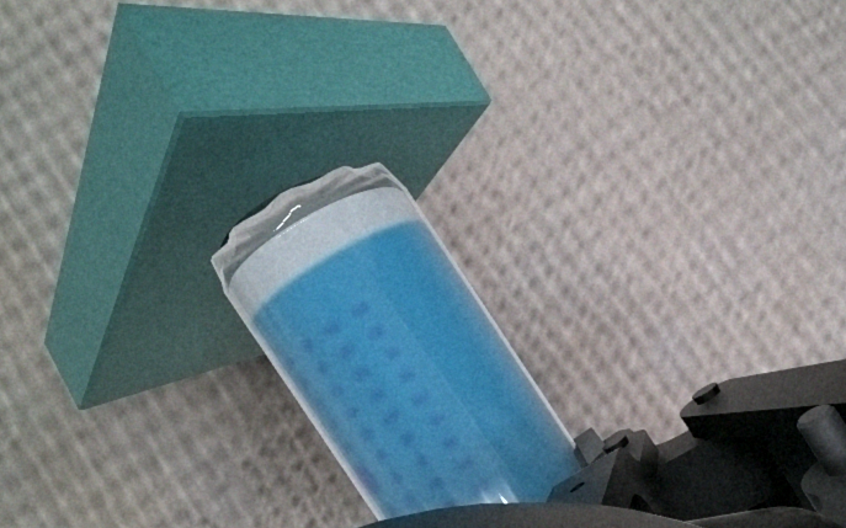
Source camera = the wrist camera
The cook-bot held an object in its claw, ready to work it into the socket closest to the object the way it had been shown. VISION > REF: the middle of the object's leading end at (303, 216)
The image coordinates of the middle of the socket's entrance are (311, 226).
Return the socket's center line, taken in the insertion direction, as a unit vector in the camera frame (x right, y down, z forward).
[-0.52, -0.85, 0.11]
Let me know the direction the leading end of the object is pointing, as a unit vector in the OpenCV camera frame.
[-0.55, -0.84, -0.04]
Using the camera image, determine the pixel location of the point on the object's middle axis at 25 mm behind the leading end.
(365, 310)
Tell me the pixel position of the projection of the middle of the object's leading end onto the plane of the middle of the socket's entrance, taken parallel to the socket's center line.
(285, 185)
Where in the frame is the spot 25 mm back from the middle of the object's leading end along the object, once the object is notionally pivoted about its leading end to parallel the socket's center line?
(357, 310)
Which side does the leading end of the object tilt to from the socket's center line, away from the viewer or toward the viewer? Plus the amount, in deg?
8 deg toward
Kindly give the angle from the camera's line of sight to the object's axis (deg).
72
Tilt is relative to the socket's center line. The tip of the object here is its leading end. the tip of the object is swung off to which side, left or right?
left
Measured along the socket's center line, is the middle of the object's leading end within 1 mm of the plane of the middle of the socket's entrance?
No
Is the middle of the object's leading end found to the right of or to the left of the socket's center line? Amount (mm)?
0 mm
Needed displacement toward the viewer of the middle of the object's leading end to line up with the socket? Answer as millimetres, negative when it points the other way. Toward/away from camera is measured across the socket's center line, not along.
-25
